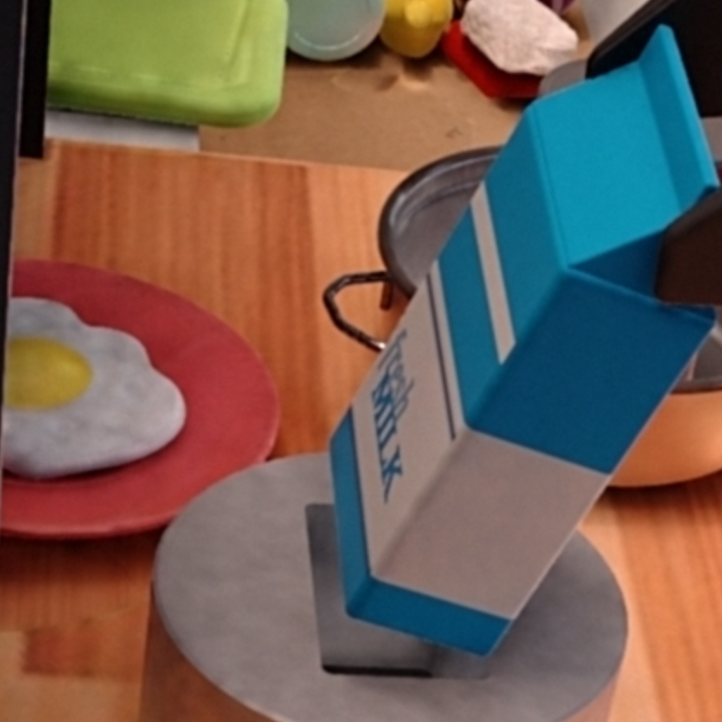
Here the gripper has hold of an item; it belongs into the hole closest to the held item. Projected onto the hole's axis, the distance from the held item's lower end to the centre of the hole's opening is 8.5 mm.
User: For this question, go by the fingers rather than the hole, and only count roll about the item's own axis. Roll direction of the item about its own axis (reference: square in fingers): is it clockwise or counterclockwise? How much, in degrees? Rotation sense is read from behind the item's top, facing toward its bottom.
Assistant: Clockwise, 5.4 degrees
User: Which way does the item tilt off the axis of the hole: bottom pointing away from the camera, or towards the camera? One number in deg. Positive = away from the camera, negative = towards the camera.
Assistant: 0.3
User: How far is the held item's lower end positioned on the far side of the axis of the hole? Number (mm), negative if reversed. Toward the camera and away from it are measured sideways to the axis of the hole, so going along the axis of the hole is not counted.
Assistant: 0
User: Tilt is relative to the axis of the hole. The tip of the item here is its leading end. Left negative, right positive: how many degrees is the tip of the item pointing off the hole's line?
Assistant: -18.4°
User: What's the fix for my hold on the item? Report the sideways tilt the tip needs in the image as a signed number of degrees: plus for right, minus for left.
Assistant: 18.4°
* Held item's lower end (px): (404, 549)
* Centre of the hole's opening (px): (394, 588)
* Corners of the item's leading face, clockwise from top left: (324, 441), (460, 485), (488, 663), (342, 620)
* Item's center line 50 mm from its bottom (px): (547, 325)
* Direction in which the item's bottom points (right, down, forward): [-0.48, 0.69, 0.54]
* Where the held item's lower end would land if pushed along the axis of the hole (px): (397, 589)
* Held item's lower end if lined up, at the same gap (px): (401, 548)
